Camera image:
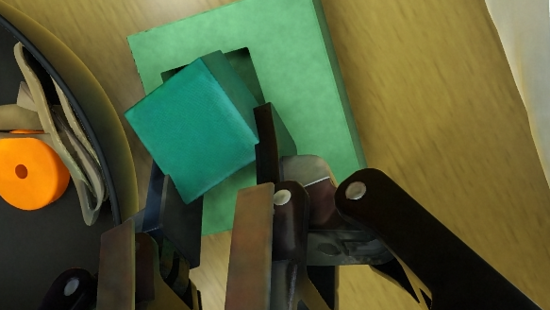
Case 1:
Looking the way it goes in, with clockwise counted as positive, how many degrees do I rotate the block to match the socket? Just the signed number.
+18

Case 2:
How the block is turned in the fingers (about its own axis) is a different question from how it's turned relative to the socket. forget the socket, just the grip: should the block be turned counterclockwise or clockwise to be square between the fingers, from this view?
clockwise

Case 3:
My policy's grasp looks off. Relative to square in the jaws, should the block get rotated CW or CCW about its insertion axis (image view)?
CW

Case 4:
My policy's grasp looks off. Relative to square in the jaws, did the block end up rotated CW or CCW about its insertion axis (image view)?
CCW
